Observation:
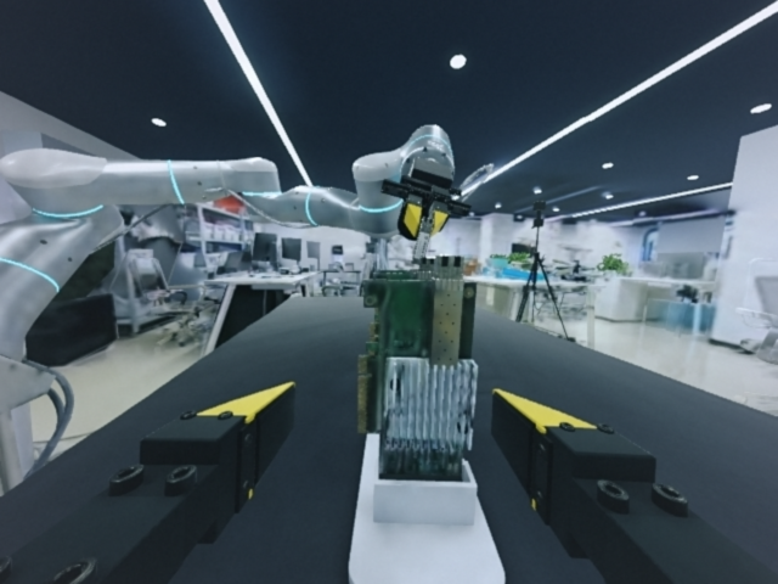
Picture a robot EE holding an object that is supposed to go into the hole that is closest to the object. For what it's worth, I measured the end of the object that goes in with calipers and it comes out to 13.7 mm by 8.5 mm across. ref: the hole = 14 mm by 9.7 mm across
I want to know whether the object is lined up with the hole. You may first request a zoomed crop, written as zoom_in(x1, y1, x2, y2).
zoom_in(350, 190, 480, 320)
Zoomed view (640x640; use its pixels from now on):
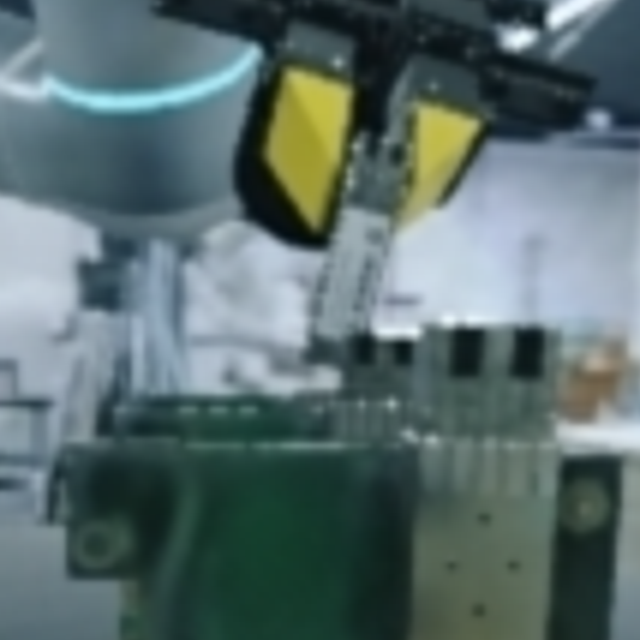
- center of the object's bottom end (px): (327, 370)
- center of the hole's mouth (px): (329, 389)
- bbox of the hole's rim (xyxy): [297, 387, 361, 390]
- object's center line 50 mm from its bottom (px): (377, 172)
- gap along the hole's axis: 4.4 mm
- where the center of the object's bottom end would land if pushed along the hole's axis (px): (326, 388)

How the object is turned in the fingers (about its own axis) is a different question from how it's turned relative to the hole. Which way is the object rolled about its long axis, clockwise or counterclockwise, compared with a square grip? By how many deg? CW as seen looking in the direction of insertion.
Can't tell exactly from this view: probably between 24° clockwise and 24° counterclockwise. A closer look or another angle would help.

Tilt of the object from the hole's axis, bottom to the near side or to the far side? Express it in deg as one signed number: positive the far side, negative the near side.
-16

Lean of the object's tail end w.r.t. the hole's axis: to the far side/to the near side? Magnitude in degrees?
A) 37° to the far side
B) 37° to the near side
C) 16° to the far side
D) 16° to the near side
C

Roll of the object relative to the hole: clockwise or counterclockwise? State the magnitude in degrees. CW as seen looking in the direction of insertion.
Unclear from this view: somewhere between 29° clockwise and 19° counterclockwise. A closer look or another angle would help.

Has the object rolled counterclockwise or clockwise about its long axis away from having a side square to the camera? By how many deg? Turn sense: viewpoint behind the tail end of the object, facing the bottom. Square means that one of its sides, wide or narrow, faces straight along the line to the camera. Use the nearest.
Unclear from this view: somewhere between 22° clockwise and 26° counterclockwise. A closer look or another angle would help.
